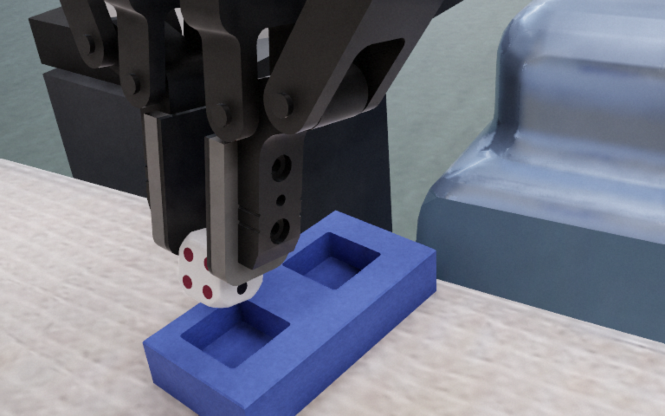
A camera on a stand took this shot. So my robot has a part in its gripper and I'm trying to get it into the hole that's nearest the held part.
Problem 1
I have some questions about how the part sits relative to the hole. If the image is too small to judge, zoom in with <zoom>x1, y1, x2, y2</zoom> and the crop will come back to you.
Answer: <zoom>100, 160, 340, 400</zoom>
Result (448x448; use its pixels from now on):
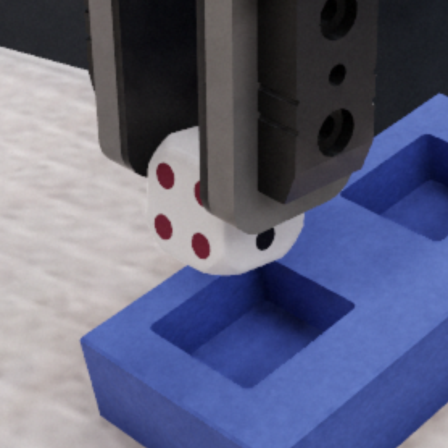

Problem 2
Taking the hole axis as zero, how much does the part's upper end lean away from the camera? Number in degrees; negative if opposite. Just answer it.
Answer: 10

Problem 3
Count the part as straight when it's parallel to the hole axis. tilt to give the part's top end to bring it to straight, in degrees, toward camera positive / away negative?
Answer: +10°

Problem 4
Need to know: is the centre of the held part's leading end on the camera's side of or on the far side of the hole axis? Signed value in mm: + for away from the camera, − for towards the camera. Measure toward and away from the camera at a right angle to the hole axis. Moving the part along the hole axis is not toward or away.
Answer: 3

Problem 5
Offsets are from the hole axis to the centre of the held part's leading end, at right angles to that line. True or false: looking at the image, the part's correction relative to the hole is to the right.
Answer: True

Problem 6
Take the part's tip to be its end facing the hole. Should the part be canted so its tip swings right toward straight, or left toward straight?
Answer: Right
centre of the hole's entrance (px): (252, 316)
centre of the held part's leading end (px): (223, 247)
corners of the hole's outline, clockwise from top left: (146, 328), (256, 250), (358, 305), (248, 391)
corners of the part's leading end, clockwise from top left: (142, 244), (226, 214), (303, 251), (220, 285)
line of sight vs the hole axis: 50 degrees
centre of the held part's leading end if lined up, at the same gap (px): (241, 255)
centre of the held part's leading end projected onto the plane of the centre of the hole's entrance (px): (235, 308)
